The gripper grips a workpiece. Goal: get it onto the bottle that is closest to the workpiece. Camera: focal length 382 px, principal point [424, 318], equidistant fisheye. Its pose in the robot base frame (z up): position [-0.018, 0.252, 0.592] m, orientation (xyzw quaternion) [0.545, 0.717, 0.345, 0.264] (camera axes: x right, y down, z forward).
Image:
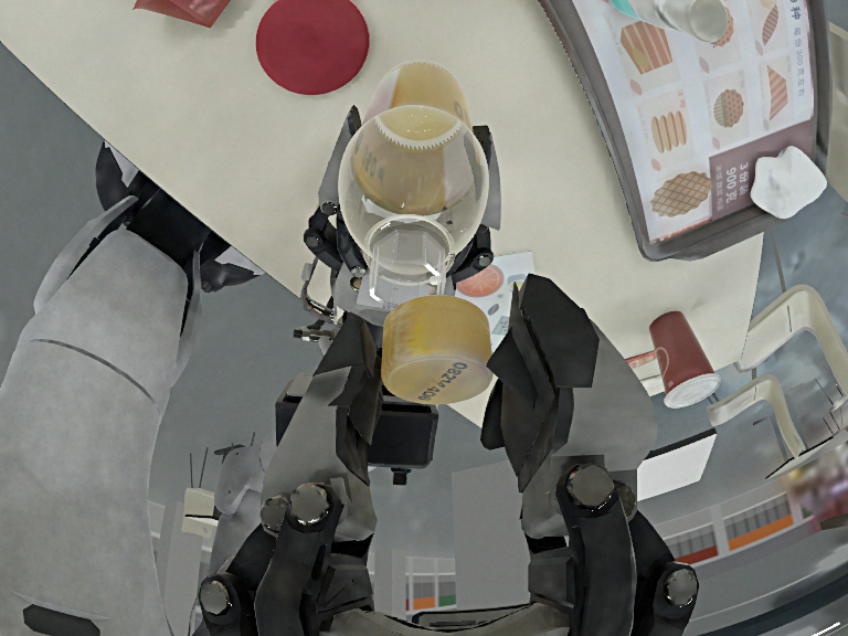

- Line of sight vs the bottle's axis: 47°
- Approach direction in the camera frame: [0.00, -0.78, 0.62]
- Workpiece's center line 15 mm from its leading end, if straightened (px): [437, 375]
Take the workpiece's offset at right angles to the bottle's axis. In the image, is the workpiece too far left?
No
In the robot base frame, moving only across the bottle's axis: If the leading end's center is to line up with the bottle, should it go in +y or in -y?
-y
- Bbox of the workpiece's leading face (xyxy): [383, 293, 488, 356]
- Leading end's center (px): [436, 328]
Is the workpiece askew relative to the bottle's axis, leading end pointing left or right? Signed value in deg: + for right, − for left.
0
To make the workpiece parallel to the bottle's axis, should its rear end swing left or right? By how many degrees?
0°
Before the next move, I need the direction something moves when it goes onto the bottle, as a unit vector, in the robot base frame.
[0.00, 0.00, -1.00]
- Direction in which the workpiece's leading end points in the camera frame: [0.00, -0.79, 0.61]
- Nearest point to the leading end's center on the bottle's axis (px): [405, 325]
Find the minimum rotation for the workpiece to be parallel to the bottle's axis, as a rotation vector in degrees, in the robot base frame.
[0, -1, 0]
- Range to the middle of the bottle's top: 11.4 cm
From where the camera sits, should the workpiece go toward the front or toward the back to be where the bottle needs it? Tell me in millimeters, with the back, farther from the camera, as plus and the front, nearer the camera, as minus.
-1.1 mm
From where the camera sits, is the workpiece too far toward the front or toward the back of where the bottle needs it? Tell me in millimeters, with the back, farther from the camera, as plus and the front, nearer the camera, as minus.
+1.1 mm
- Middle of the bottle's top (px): [406, 288]
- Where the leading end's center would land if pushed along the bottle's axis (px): [435, 291]
